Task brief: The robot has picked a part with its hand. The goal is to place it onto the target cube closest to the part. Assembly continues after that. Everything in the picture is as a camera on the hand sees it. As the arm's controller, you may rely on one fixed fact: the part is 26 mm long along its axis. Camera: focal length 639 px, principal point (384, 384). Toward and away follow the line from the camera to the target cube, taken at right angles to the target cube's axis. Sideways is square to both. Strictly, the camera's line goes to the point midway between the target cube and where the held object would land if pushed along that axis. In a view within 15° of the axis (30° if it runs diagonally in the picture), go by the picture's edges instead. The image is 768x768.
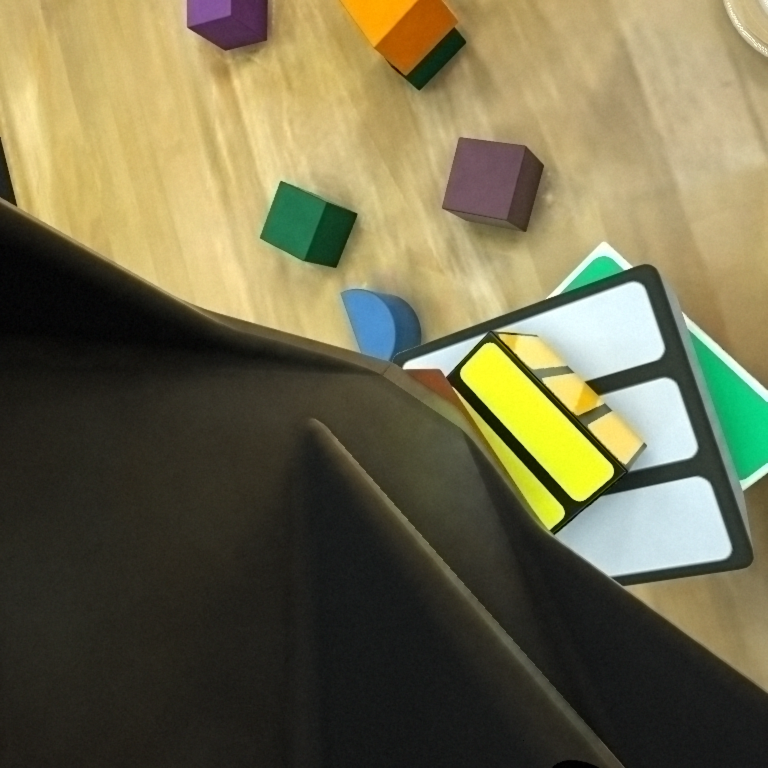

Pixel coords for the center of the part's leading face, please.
(420, 487)

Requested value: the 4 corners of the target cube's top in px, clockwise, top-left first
(489, 328), (629, 472), (488, 591), (373, 452)

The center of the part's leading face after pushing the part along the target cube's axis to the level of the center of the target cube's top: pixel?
(443, 477)

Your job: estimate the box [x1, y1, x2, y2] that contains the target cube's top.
[373, 328, 629, 591]

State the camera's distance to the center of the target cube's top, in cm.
10.0 cm

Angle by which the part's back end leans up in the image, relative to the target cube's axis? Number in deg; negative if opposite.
0

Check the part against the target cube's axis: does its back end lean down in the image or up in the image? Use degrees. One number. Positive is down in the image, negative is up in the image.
0

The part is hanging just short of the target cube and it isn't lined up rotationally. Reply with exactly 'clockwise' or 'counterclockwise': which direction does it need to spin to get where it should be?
counterclockwise

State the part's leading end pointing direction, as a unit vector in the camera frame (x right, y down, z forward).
[0.45, -0.03, 0.89]

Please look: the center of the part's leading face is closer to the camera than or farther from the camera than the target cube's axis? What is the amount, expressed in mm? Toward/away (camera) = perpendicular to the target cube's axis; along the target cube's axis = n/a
farther, 8 mm

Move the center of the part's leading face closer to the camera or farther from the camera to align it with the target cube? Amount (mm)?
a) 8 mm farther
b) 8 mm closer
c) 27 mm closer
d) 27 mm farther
b

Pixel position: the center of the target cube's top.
(489, 461)

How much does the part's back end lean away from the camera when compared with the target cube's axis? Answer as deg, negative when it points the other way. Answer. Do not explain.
-1

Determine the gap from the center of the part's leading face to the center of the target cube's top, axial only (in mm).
9 mm

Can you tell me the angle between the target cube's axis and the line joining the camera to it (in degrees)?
21 degrees
